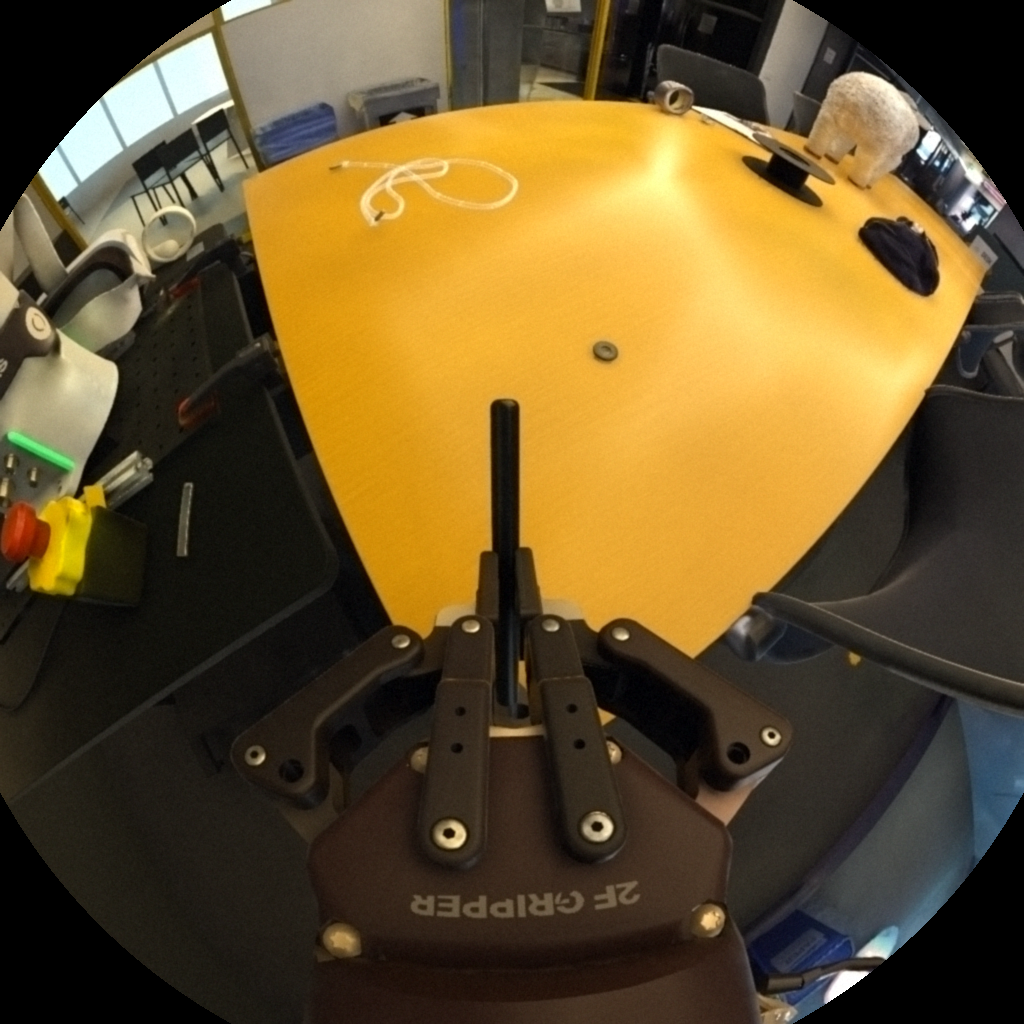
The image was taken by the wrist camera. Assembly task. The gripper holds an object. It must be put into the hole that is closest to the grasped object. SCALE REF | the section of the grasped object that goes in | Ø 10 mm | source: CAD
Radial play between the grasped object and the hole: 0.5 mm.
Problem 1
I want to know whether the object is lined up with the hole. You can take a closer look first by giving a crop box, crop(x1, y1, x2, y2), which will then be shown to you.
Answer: crop(470, 640, 580, 750)
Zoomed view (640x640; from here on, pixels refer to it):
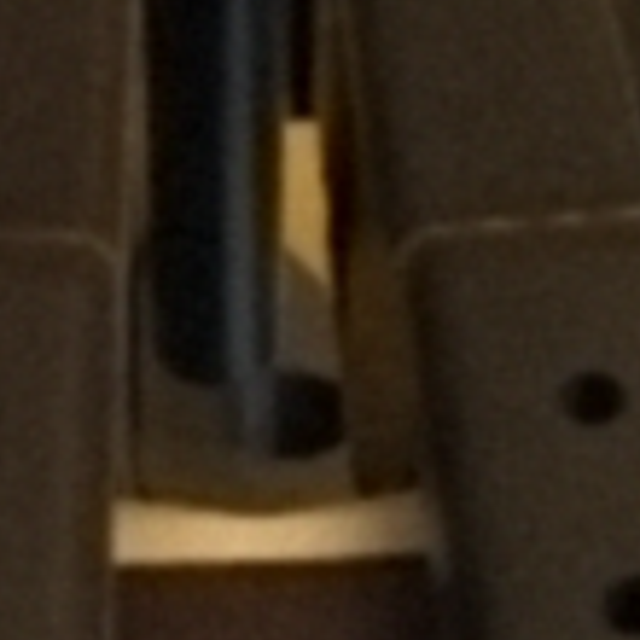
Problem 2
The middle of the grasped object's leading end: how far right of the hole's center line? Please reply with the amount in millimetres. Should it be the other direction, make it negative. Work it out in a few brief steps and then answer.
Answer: Leading end at [216, 362], hole at [287, 414]
Gap along the axis ≈ 6.6 mm
Pushed straight in, it lands at [216, 427]
Its miss has a component of 71.0 px left
Scale that way ≈ 13.2 px/mm
Offset = 71.0 / 13.2 = 5.4 mm
Final answer: -5.4
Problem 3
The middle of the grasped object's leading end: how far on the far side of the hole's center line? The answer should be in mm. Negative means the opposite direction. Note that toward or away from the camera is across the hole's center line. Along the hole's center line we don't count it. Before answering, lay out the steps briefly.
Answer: Leading end at [216, 362], hole at [287, 414]
Gap along the axis ≈ 6.6 mm
Pushed straight in, it lands at [216, 427]
Its miss has a component of 13.2 px toward the camera
Scale that way ≈ 8.41 px/mm
Offset = 13.2 / 8.41 = 1.6 mm
Final answer: -1.6
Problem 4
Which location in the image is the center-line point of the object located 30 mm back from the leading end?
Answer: [213, 31]
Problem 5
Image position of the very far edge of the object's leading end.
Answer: [217, 324]
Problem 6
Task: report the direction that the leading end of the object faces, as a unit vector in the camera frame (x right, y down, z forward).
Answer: [0.00, 0.97, 0.23]
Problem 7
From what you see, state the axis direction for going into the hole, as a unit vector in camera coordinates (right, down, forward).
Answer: [0.00, 0.97, 0.23]
